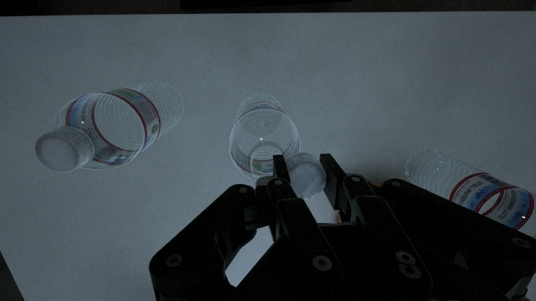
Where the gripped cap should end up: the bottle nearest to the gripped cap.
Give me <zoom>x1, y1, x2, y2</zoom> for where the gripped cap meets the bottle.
<zoom>230, 100, 380, 250</zoom>
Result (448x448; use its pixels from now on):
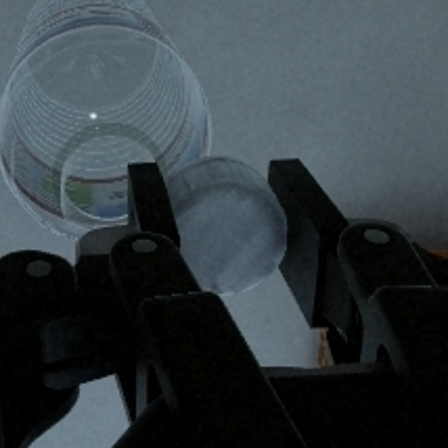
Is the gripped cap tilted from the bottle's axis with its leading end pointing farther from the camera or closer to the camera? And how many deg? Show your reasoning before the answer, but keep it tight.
If it were straight, the gripped cap would be seen about 27° from end-on
It's seen about 28° from end-on
Its tail end leans 28 - 27 = 1° farther from the camera, so its leading end points closer to the camera
Answer: 1° closer
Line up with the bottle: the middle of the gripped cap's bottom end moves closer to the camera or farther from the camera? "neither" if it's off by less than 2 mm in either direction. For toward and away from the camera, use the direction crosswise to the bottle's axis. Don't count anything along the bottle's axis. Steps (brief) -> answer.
Leading end at (213, 212), bottle at (110, 180)
Gap along the axis ≈ 18.4 mm
Pushed straight on, it lands at (200, 182)
Its miss has a component of 27.2 px farther from the camera
Scale that way ≈ 3.63 px/mm
Offset = 27.2 / 3.63 = 7.5 mm
Answer: closer
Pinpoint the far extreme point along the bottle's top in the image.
(126, 230)
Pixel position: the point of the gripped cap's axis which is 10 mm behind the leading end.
(221, 232)
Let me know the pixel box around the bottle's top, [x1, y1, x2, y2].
[51, 124, 168, 232]
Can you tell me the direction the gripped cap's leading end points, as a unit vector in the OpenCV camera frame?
[-0.05, -0.35, 0.93]
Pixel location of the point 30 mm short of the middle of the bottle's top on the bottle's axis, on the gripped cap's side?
(117, 232)
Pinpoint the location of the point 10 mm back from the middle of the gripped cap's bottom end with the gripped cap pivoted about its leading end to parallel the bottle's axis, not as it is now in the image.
(221, 231)
